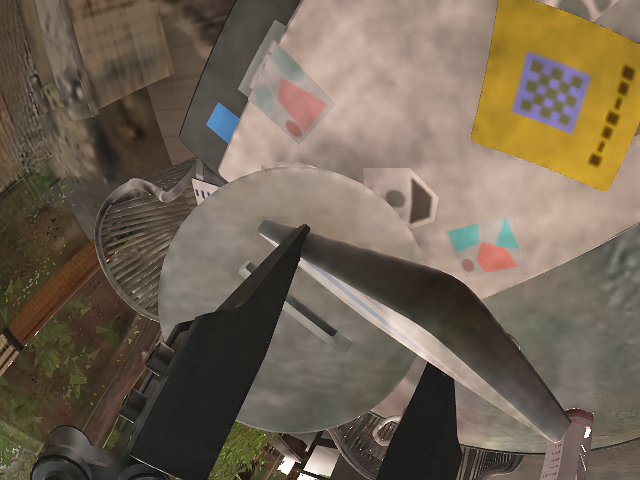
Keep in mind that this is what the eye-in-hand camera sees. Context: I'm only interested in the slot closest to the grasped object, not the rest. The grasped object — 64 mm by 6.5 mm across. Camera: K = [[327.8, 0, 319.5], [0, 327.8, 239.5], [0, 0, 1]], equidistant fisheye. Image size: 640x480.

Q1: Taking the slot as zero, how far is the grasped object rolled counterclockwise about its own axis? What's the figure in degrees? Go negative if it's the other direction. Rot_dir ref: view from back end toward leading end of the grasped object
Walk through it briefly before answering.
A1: Across its leading end, its midline runs from (311, 276) to (321, 264)
Matched to the slot, that would run from (311, 276) to (321, 264)
So it's rolled about 0°
=> 0
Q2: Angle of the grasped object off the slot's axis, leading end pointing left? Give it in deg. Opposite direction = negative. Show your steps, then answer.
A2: Leading end at (316, 270)
50 mm back along its center line: (371, 304)
If it were straight, that would be at (336, 281)
The difference has a component of 37.4 px right
At about 3.39 px/mm, that's 37.4 / 3.39 = 11.0 mm
Its back end leans asin(11.0 / 50) = 13° that way, so its leading end points left
=> 13
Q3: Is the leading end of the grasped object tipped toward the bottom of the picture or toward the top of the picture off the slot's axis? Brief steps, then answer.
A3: Leading end at (316, 270)
50 mm back along its center line: (371, 304)
If it were straight, that would be at (336, 281)
The difference has a component of 24.5 px toward the bottom of the picture
At about 3.44 px/mm, that's 24.5 / 3.44 = 7.1 mm
Its back end leans asin(7.1 / 50) = 8° that way, so its leading end points toward the top of the picture
=> up
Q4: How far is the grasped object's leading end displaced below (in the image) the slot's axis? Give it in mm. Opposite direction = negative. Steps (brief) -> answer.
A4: Leading end at (316, 270), slot at (296, 309)
Gap along the axis ≈ 11.6 mm
Pushed straight in, it lands at (313, 268)
Its miss has a component of 40.6 px toward the top of the picture
Scale that way ≈ 2.12 px/mm
Offset = 40.6 / 2.12 = 19.2 mm
=> -19.2
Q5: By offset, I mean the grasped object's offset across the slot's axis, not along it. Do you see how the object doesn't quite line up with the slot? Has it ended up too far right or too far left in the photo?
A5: It's ended up too far right.
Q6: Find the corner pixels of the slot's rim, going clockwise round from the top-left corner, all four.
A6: (247, 259), (353, 343), (343, 355), (236, 271)
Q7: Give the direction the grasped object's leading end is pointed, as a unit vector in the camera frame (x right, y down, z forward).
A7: [-0.34, -0.11, 0.93]
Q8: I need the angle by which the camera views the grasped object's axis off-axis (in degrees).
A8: 22 degrees
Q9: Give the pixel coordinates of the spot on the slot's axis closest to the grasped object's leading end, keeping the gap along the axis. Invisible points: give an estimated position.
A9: (297, 314)
